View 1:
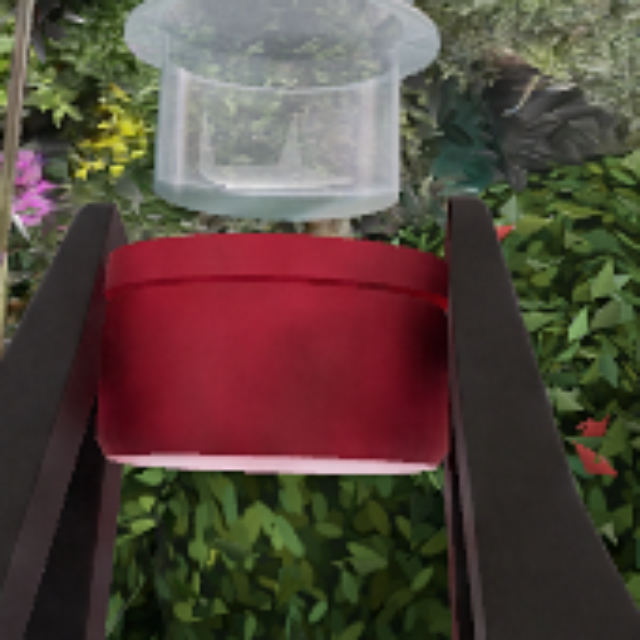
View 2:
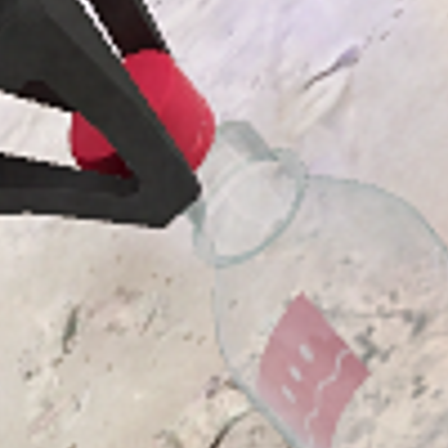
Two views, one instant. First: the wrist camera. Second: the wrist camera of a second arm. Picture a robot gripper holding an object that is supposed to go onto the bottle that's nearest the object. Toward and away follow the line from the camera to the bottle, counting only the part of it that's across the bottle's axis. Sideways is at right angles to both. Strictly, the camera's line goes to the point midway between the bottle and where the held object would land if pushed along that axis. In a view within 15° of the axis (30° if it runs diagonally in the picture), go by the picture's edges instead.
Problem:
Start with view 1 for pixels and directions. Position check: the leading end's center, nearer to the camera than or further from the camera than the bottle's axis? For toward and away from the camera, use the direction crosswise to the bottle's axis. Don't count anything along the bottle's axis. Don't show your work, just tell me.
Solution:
Nearer
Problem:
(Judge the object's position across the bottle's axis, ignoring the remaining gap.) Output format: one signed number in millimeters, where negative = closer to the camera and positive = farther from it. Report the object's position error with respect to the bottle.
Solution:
-9.4
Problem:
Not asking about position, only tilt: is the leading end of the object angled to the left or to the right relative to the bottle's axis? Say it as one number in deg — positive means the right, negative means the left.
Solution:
0
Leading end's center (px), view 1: x=278, y=264
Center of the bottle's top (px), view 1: x=276, y=194
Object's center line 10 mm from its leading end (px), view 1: x=274, y=374
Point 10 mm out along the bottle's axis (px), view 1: x=272, y=293
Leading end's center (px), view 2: x=160, y=155
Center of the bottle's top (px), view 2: x=212, y=164
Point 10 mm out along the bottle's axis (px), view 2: x=189, y=136
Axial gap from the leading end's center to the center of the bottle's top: 8.8 mm
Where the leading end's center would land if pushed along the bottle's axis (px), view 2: x=180, y=179
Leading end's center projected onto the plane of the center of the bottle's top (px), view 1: x=281, y=172
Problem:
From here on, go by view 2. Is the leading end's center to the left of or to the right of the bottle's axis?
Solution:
Left
